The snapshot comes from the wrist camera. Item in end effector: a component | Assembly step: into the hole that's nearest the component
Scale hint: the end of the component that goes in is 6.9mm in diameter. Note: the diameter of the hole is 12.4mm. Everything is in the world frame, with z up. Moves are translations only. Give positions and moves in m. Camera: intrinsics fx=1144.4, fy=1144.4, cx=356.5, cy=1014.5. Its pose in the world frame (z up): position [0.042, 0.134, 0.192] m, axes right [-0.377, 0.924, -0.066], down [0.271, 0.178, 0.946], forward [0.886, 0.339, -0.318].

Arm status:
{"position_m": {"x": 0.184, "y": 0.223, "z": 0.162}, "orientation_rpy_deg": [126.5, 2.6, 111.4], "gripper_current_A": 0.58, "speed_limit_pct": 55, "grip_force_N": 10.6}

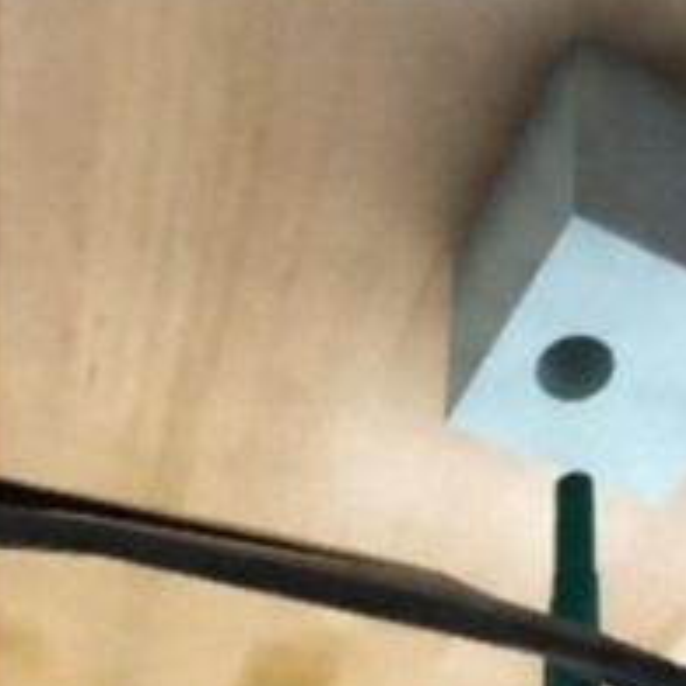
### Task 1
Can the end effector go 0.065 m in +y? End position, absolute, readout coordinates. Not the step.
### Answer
{"x": 0.184, "y": 0.288, "z": 0.162}

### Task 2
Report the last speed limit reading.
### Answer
55%

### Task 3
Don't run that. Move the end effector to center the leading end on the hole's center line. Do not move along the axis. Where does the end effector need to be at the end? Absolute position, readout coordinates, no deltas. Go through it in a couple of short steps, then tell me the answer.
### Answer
Now at {"x": 0.184, "y": 0.223, "z": 0.162}
Move by {"x": -0.001, "y": -0.001, "z": 0.000}
x: 0.184 - 0.001 = 0.183
y: 0.223 - 0.001 = 0.222
z: 0.162 + 0.000 = 0.162
=> {"x": 0.183, "y": 0.222, "z": 0.162}
